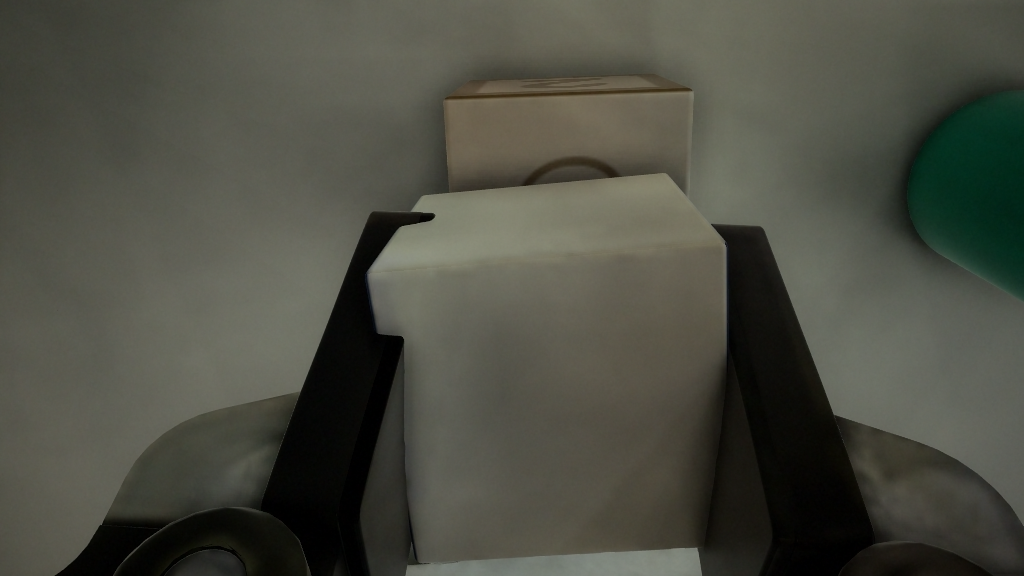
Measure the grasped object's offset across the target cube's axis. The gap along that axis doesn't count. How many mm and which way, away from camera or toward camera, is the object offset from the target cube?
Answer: 10.0 mm away from the camera.

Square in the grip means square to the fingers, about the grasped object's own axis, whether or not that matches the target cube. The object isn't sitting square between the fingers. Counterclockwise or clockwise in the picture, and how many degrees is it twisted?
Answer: Counterclockwise, 7°

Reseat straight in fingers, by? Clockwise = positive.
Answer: +7°

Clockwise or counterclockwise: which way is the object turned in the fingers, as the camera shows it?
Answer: counterclockwise

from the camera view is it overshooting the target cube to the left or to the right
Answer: to the left

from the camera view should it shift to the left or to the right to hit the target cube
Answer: to the right

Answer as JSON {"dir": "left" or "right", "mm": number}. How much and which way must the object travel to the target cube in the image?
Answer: {"dir": "right", "mm": 2.9}

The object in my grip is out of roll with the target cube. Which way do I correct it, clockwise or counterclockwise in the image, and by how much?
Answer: Clockwise, by 4°.

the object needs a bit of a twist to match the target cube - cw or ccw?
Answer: cw
